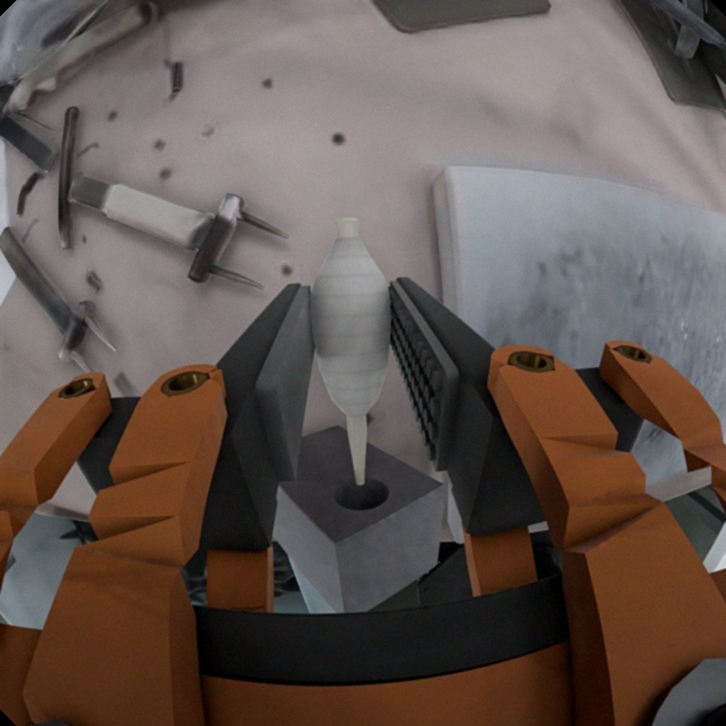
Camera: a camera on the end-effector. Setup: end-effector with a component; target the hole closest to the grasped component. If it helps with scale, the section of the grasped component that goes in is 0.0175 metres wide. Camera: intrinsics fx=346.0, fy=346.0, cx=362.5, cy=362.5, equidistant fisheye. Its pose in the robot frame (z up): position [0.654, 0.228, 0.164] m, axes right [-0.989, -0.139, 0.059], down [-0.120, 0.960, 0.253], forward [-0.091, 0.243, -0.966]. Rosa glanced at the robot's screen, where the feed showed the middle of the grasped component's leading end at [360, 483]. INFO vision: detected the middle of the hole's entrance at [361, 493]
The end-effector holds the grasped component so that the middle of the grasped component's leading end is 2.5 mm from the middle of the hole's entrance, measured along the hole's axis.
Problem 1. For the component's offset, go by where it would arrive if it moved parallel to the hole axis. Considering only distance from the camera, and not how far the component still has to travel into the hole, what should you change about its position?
Move it closer to the camera

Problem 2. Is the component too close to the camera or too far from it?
Too far

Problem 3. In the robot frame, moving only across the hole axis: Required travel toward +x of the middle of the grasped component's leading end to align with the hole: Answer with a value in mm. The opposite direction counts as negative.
0.0

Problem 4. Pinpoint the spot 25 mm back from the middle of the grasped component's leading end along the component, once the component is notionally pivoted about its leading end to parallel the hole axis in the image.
[356, 421]

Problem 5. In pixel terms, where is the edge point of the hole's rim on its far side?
[360, 477]

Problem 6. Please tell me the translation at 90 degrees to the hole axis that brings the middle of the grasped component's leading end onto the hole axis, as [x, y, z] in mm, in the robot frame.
[0.0, 0.0, 3.0]

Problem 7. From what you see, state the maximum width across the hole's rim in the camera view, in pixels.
55

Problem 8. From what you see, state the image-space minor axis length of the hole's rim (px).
32

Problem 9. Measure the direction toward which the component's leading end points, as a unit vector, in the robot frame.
[-0.18, 0.98, 0.00]

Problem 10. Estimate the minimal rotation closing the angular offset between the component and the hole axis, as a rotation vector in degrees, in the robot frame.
[0, 0, 0]
